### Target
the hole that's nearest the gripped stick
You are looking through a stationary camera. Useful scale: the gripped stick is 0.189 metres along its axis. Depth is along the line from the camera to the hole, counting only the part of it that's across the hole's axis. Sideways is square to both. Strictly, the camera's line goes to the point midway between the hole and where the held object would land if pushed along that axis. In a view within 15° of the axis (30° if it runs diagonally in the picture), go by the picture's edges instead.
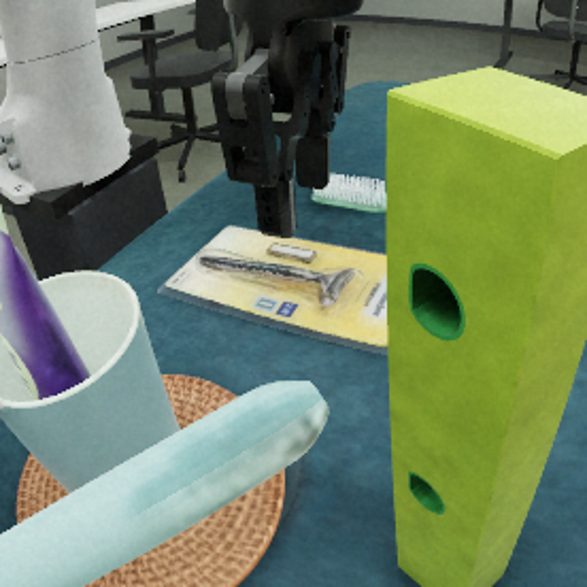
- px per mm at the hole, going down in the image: 5.0
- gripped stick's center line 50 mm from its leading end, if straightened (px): [77, 541]

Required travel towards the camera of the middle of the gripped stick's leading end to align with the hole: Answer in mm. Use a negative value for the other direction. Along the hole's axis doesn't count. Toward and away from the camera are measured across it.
3.2

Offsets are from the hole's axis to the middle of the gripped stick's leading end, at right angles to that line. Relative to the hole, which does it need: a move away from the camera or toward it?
toward
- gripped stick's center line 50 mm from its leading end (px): [88, 533]
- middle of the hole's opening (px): [432, 303]
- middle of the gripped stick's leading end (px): [319, 397]

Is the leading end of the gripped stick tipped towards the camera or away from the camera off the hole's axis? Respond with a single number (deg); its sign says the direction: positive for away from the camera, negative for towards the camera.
-10.3

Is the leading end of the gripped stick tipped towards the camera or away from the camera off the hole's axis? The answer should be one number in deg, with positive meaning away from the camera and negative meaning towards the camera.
-10.3
